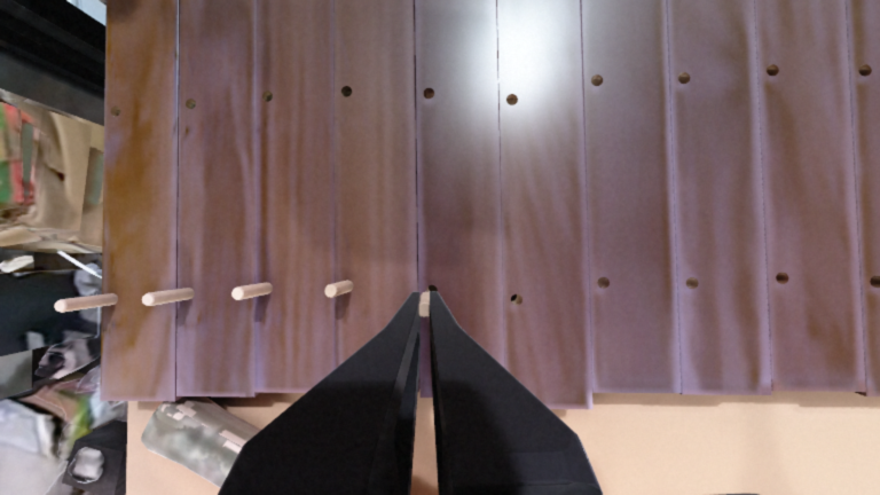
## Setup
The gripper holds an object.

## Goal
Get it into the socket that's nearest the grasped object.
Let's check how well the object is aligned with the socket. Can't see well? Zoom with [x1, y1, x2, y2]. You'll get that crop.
[340, 240, 460, 360]
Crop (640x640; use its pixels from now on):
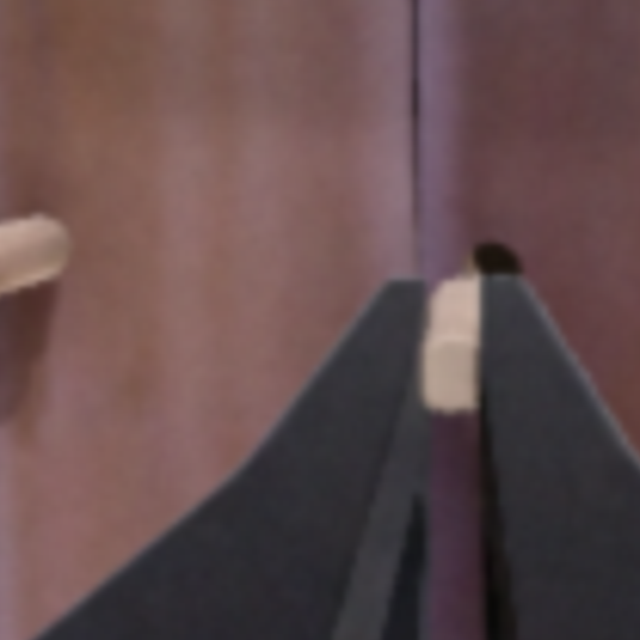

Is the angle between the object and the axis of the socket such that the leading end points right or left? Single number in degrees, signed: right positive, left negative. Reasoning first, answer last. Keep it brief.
Leading end at (461, 308)
30 mm back along its center line: (451, 375)
If it were straight, that would be at (418, 375)
The difference has a component of 33.6 px right
At about 14.78 px/mm, that's 33.6 / 14.78 = 2.3 mm
Its back end leans asin(2.3 / 30) = 4° that way, so its leading end points left
So: -4

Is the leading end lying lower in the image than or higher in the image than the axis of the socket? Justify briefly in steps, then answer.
Leading end at (461, 308), socket at (491, 272)
Gap along the axis ≈ 2.5 mm
Pushed straight in, it lands at (464, 304)
Its miss has a component of 31.9 px down in the image
Scale that way ≈ 11.22 px/mm
Offset = 31.9 / 11.22 = 2.8 mm
So: lower
